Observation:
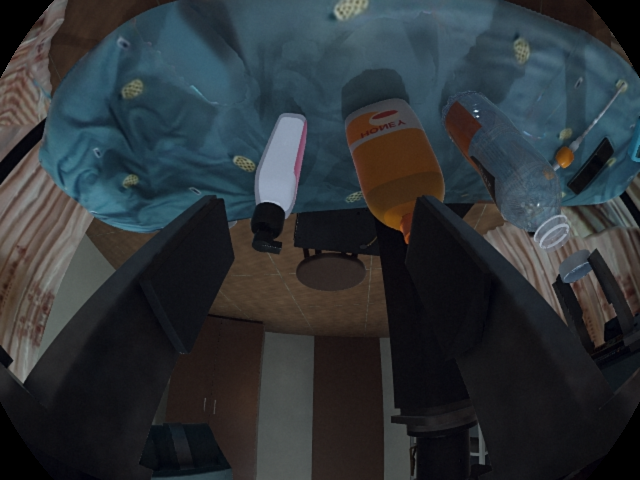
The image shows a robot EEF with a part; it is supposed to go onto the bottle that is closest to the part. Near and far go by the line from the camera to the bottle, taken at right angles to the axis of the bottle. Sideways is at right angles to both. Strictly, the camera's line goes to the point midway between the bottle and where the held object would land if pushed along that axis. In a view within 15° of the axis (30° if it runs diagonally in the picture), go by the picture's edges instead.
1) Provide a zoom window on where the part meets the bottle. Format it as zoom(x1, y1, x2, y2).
zoom(500, 210, 600, 310)
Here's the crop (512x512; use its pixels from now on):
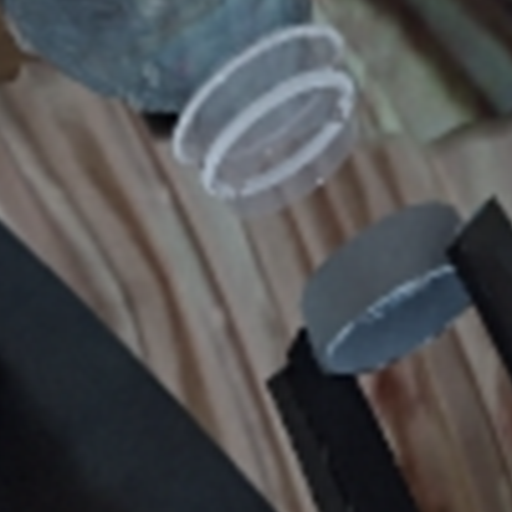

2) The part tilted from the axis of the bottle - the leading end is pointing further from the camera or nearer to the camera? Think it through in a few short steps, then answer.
If it were straight, the part would be seen about 75° from end-on
It's seen about 70° from end-on
Its tail end leans 75 - 70 = 5° nearer to the camera, so its leading end points further from the camera
Answer: Further

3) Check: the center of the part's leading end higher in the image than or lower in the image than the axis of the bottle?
Higher

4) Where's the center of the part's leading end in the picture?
(379, 260)

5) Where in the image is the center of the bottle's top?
(296, 168)

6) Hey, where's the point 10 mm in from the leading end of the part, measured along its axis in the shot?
(400, 312)

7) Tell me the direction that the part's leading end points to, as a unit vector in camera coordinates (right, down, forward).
[0.10, -0.79, 0.60]

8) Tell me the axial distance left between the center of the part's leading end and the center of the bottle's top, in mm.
23.4 mm

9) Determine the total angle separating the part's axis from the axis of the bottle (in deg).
5°
